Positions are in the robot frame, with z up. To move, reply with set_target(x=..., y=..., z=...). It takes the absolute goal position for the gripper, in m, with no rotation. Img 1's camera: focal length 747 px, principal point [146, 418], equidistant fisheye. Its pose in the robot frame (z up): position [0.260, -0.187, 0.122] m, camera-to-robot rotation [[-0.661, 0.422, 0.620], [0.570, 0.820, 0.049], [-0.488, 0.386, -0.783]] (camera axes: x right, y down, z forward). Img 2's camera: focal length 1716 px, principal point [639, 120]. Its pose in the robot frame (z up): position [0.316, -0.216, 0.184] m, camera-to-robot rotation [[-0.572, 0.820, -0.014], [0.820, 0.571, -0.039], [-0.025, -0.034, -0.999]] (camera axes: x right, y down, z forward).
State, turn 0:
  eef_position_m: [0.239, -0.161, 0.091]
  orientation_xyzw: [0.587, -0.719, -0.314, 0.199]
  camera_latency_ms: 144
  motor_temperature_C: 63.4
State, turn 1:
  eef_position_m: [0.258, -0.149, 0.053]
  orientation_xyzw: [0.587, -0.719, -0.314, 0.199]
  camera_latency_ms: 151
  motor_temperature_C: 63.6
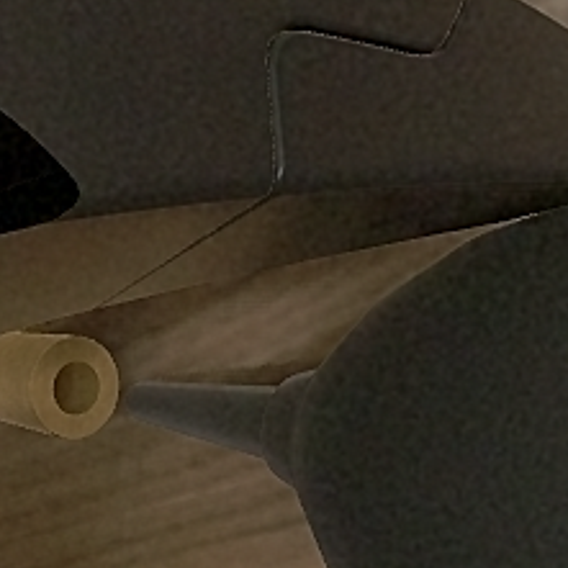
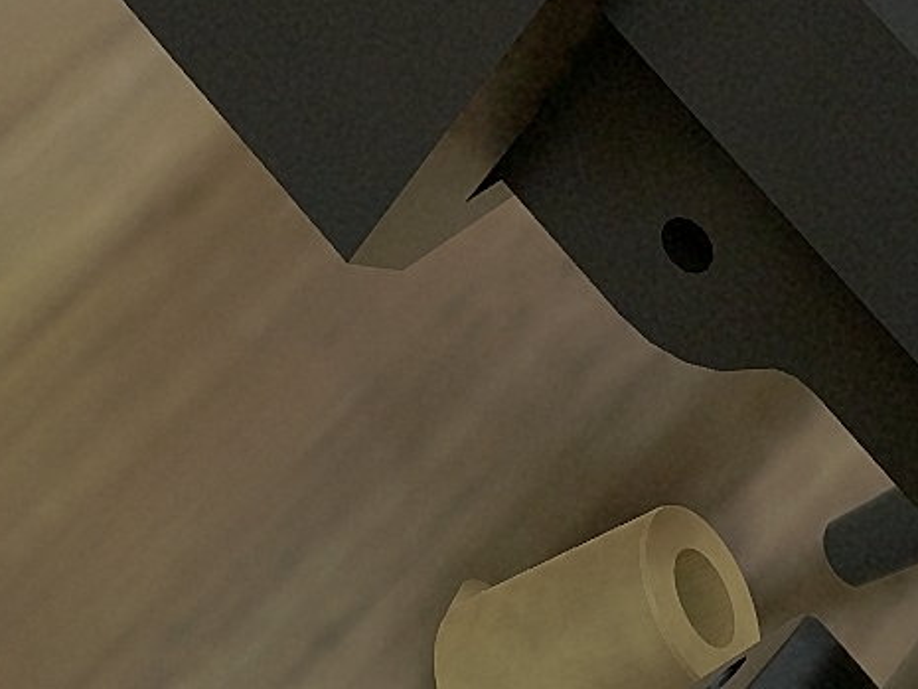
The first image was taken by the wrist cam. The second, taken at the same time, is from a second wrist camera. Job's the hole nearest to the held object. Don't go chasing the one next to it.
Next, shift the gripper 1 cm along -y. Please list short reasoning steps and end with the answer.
Now at [0.258, -0.149, 0.053]
Move by [0.000, -0.010, 0.000]
x: 0.258 + 0.000 = 0.258
y: -0.149 - 0.010 = -0.159
z: 0.053 + 0.000 = 0.053
=> set_target(x=0.258, y=-0.159, z=0.053)
